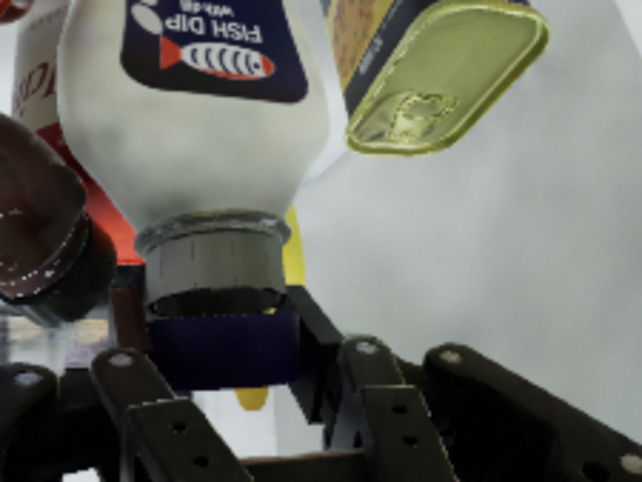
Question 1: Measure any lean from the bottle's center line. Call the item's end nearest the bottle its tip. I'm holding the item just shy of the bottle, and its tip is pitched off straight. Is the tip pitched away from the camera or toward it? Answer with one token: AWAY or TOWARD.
TOWARD
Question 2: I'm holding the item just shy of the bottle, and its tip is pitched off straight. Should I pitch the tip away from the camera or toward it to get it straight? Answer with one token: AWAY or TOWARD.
AWAY
